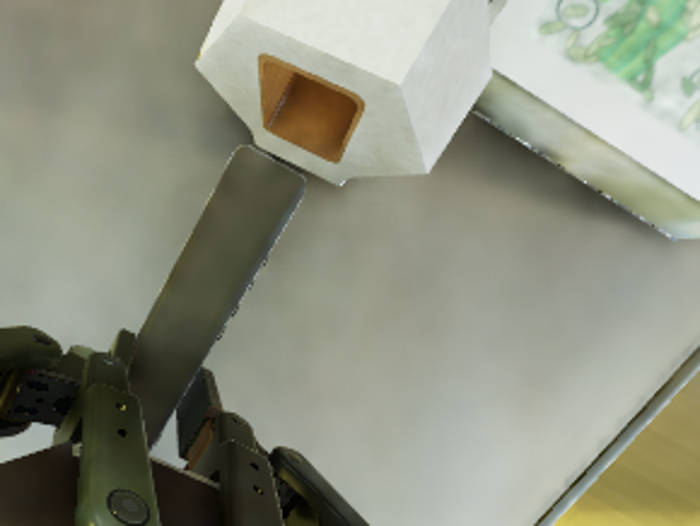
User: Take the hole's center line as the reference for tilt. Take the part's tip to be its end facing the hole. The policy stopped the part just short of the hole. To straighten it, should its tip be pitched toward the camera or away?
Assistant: Its tip should be pitched away from the camera.

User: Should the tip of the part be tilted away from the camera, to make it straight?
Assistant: Yes
